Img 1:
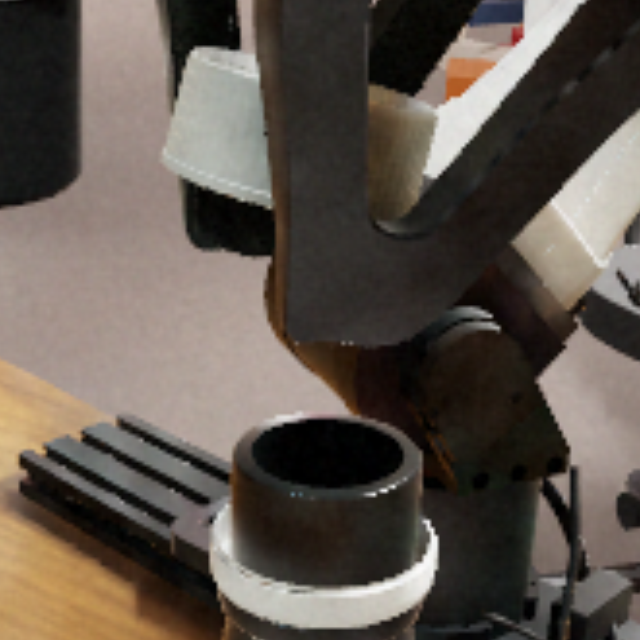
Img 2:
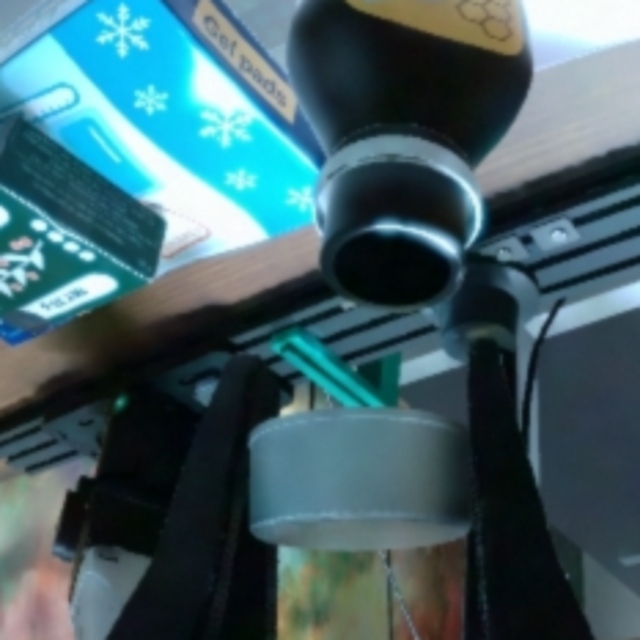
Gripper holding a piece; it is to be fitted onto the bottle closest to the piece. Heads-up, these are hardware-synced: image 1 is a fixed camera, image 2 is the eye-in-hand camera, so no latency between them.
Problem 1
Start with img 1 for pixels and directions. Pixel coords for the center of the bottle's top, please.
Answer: (327, 451)
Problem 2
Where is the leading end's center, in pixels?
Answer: (287, 190)
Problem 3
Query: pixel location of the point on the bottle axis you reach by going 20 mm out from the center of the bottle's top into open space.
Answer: (333, 307)
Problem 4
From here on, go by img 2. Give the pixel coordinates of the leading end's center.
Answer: (359, 438)
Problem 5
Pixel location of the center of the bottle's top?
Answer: (391, 270)
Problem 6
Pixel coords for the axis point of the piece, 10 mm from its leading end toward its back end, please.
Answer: (360, 509)
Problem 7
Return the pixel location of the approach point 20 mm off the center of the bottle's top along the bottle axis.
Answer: (383, 369)
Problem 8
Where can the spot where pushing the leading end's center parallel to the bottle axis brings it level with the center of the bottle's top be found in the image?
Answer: (378, 242)
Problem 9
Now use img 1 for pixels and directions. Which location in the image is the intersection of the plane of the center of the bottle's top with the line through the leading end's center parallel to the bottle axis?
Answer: (278, 463)
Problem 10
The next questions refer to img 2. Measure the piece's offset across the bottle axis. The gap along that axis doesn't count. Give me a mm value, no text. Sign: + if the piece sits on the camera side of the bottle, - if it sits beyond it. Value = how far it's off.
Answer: 6.7
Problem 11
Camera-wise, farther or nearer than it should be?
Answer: Nearer
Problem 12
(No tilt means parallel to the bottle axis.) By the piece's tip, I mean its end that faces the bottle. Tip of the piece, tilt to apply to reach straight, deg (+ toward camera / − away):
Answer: -13°
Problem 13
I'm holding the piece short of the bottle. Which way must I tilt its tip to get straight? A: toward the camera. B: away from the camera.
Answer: B
